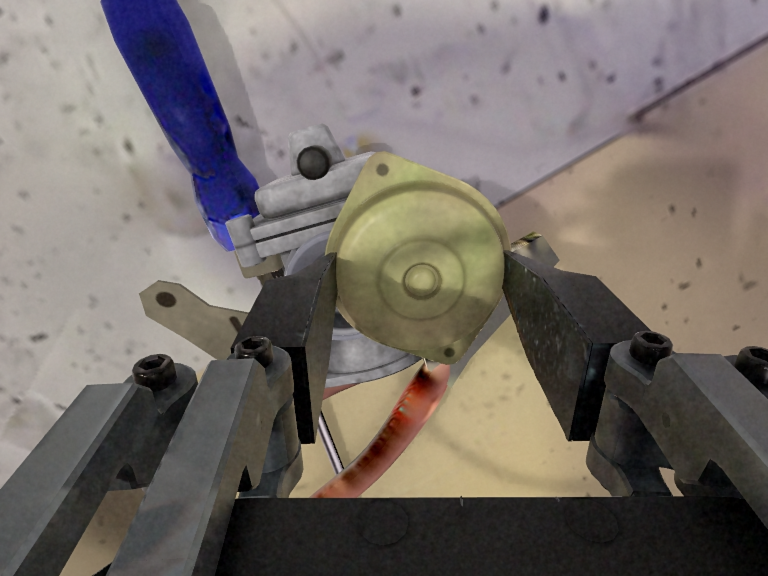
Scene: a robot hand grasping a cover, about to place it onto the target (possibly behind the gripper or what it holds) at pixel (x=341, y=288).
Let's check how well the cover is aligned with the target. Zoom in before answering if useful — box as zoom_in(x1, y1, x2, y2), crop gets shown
zoom_in(100, 20, 560, 480)
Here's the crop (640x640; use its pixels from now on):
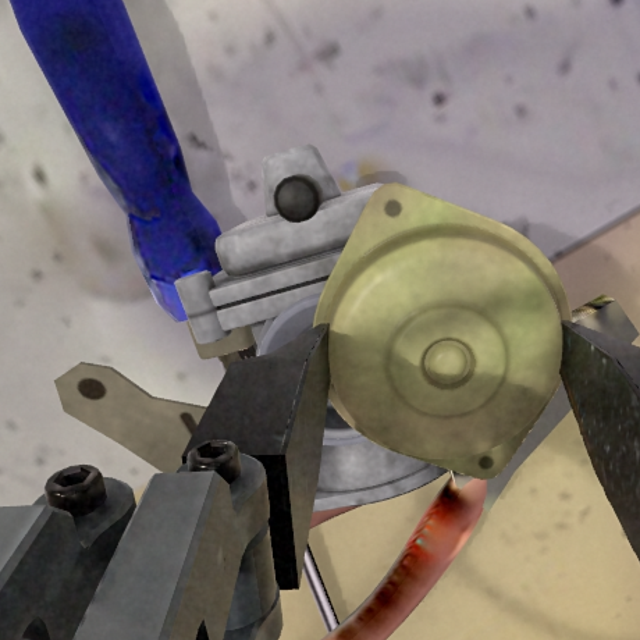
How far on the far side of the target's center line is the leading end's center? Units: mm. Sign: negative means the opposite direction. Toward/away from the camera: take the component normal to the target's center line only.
-7
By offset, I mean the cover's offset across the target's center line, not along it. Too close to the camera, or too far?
Too close.
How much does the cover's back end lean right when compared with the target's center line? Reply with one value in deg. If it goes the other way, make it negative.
-0.5
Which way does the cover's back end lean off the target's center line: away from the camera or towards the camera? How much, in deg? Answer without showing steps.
Away, 3.2°
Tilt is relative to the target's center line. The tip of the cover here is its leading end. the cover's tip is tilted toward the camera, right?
yes
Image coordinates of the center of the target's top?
[336, 374]
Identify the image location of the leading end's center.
[442, 343]
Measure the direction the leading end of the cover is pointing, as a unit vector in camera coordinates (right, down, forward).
[-0.02, -0.37, 0.93]
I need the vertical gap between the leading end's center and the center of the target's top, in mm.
6 mm
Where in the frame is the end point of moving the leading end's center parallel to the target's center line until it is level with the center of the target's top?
[439, 336]
